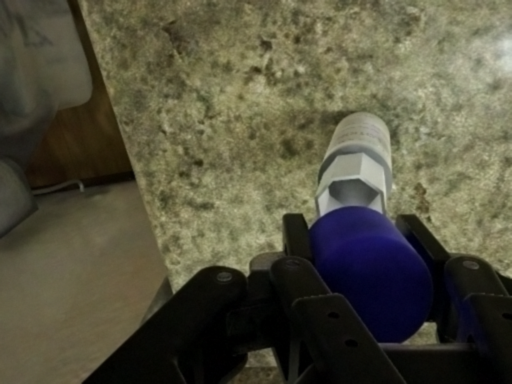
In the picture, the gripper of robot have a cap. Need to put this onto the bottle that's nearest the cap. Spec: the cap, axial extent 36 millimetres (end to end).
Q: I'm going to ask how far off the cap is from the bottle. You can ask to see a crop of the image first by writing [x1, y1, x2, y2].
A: [220, 124, 480, 384]
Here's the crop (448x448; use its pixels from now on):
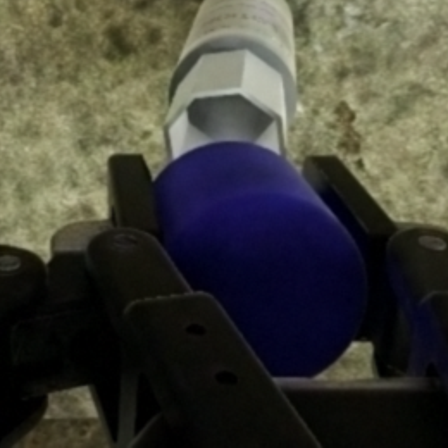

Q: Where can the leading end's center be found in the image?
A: [226, 225]

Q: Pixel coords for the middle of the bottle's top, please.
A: [223, 145]

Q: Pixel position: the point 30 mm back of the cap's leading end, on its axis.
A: [260, 294]

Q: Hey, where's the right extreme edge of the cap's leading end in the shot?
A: [314, 231]

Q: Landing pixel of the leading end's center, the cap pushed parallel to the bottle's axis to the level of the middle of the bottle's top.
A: [234, 160]

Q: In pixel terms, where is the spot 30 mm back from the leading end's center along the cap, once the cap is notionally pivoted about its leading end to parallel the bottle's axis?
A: [217, 309]

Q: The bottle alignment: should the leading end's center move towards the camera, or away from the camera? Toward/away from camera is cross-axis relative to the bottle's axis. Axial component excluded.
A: towards

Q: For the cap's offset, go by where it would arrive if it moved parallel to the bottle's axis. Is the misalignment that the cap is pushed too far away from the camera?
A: Yes

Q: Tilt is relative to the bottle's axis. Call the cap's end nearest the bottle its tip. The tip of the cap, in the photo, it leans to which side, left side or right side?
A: left

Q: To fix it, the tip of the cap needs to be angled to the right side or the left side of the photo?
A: It needs to be angled to the right side.

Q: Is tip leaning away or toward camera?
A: away

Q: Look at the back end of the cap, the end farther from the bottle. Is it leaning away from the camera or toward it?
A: Toward it

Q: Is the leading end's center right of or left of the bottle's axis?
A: right

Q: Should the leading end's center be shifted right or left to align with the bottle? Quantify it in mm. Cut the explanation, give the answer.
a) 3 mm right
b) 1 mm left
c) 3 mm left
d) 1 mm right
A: c
